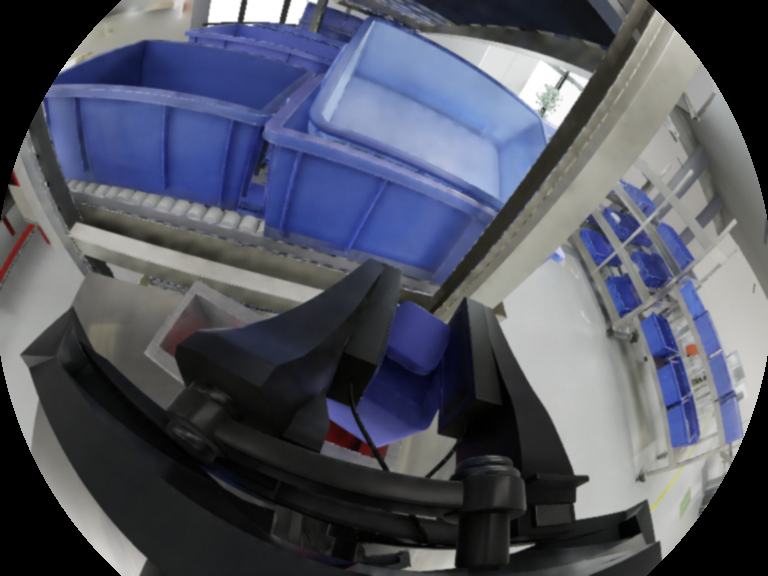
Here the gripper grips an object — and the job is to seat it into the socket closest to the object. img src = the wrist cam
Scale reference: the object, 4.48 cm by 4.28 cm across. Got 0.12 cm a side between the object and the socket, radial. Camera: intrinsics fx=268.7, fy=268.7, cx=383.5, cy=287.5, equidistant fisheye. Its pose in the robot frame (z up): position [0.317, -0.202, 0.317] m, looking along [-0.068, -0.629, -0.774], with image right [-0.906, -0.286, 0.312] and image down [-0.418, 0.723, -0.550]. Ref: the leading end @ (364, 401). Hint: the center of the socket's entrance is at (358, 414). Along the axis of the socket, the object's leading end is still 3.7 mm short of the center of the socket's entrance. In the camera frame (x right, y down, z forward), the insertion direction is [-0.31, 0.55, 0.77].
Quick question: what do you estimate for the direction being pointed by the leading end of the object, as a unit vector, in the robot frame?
[-0.07, 0.05, -1.00]
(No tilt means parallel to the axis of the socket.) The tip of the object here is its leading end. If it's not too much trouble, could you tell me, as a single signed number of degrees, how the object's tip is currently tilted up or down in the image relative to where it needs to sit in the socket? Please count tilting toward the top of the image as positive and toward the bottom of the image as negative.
-4°
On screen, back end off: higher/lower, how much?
Higher, 4°
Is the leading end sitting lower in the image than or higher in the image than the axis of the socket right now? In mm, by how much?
Higher, 8 mm
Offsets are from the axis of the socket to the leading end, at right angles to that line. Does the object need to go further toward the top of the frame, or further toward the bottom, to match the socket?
Further toward the bottom
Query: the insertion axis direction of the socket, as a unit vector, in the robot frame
[0.00, 0.00, -1.00]
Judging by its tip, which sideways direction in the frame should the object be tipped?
Left
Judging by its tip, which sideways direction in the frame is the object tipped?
Right
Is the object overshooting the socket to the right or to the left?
right
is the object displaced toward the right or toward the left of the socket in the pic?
toward the right
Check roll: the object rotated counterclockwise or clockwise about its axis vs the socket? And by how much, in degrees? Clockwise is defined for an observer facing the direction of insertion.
Clockwise, 14°
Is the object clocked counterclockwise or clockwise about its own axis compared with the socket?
Clockwise
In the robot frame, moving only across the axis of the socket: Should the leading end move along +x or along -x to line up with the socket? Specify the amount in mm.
0 mm
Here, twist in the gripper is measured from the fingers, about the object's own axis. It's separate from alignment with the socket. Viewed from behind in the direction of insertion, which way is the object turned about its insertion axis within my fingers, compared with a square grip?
Clockwise
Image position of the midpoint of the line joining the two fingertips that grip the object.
(424, 304)
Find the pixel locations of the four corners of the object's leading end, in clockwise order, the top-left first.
(352, 355), (411, 393), (378, 450), (312, 407)
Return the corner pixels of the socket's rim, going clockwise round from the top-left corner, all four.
(335, 366), (403, 394), (383, 460), (307, 433)
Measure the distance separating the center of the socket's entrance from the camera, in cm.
16.7 cm
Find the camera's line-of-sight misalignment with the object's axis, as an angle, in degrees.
19°
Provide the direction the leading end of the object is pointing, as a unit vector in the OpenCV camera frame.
[-0.26, 0.61, 0.75]
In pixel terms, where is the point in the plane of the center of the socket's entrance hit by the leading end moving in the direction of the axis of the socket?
(363, 402)
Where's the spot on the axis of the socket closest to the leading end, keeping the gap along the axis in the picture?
(359, 413)
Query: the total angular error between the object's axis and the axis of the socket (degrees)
5°
